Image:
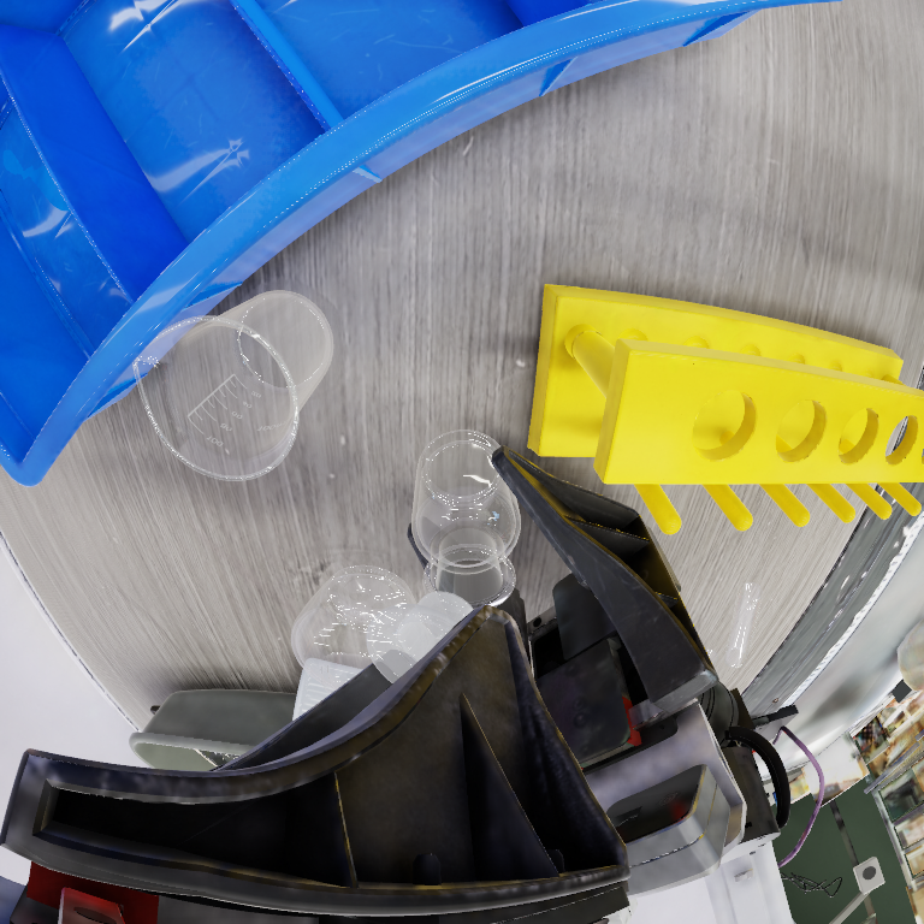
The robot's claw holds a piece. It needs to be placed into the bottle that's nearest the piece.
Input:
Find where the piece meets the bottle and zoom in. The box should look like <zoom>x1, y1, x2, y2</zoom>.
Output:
<zoom>360, 520, 560, 720</zoom>
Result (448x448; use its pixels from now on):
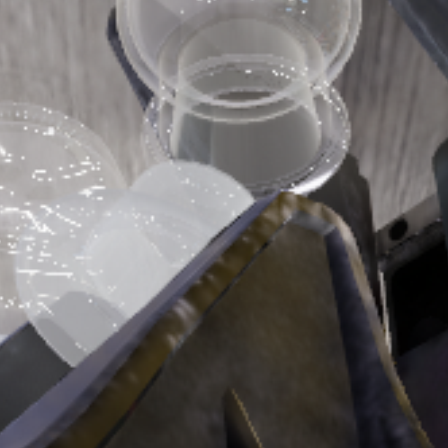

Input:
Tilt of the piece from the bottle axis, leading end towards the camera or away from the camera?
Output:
away

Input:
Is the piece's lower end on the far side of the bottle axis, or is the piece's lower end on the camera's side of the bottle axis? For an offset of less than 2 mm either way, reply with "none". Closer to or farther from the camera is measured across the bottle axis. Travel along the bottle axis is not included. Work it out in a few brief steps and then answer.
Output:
Leading end at [196, 218], bottle at [245, 146]
Gap along the axis ≈ 13.5 mm
Pushed straight in, it lands at [196, 154]
Its miss has a component of 6.1 px away from the camera
Scale that way ≈ 4.32 px/mm
Offset = 6.1 / 4.32 = 1.4 mm
Answer: none

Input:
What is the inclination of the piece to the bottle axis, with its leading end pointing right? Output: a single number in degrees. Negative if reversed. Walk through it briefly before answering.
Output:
Leading end at [196, 218]
10 mm back along its center line: [172, 260]
If it were straight, that would be at [197, 271]
The difference has a component of 23.6 px left
At about 7.07 px/mm, that's 23.6 / 7.07 = 3.3 mm
Its rear end leans asin(3.3 / 10) = 19° that way, so its leading end points right
Answer: 19
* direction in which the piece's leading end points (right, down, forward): [0.31, -0.32, 0.89]
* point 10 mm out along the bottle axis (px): [248, 194]
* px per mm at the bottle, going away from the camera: 4.3
